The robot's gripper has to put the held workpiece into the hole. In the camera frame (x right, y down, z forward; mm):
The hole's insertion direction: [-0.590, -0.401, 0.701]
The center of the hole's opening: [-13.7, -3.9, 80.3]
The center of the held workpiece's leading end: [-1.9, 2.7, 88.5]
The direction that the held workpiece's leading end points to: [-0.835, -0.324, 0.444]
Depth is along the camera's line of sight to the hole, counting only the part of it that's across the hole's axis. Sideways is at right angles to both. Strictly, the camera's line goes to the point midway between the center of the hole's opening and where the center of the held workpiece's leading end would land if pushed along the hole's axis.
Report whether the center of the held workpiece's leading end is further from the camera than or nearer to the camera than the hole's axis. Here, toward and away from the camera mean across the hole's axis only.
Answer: Further

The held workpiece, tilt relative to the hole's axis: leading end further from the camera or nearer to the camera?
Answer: Nearer

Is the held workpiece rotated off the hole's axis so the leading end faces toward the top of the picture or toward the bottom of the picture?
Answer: Down
